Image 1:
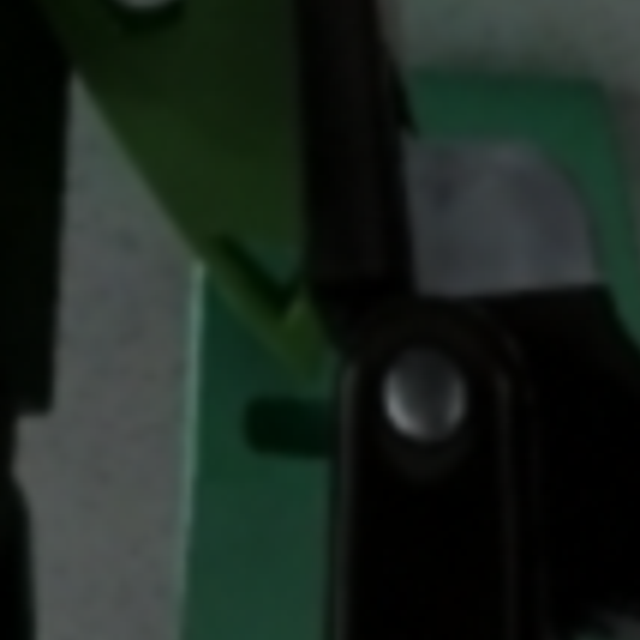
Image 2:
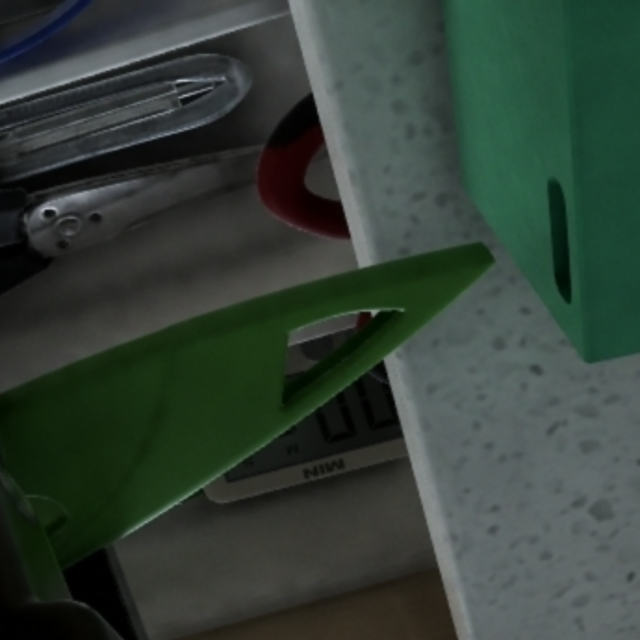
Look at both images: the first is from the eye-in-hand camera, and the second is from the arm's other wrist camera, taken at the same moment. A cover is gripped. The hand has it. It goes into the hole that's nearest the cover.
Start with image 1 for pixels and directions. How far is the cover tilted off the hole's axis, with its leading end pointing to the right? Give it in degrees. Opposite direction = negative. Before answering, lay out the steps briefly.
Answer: Leading end at [310, 365]
50 mm back along its center line: [228, 87]
If it were straight, that would be at [353, 54]
The difference has a component of 118.4 px to the left
At about 10.72 px/mm, that's 118.4 / 10.72 = 11.0 mm
Its tail end leans asin(11.0 / 50) = 13° that way, so its leading end points to the right
So: 13
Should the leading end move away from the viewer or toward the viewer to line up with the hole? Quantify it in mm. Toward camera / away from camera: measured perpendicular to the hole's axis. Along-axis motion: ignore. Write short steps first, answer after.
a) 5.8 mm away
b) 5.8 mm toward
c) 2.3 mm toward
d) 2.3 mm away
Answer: Image 1: leading end at [310, 365], hole at [312, 428]
Image 2: leading end at [489, 252], hole at [559, 240]
Let g be the gap along the axis, d the offset away from image 1's camera, and s the offset to the right in image 1
s ≈ -1.2 mm
In image 1 it looks 5.7 mm out along the axis: 0.49 g + 0.87 d + 0.01 s = 5.7
In image 2 it looks 8.0 mm out along the axis: 0.97 g + 0.2 d - 0.16 s = 8.0
Solving: g = 7.6 mm, d = 2.3 mm
So: c
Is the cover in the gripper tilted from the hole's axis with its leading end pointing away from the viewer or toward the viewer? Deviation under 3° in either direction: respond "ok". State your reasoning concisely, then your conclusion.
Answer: Leading end at [310, 365]
50 mm back along its center line: [228, 87]
If it were straight, that would be at [353, 54]
The difference has a component of 45.9 px toward the viewer
At about 8.89 px/mm, that's 45.9 / 8.89 = 5.2 mm
Its tail end leans asin(5.2 / 50) = 6° that way, so its leading end points away from the viewer
So: away
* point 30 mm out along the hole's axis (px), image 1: [337, 261]
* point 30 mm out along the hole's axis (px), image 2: [304, 296]
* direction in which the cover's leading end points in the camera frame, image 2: [0.89, -0.44, -0.09]
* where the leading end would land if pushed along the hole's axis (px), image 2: [553, 238]
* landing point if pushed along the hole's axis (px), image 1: [304, 404]
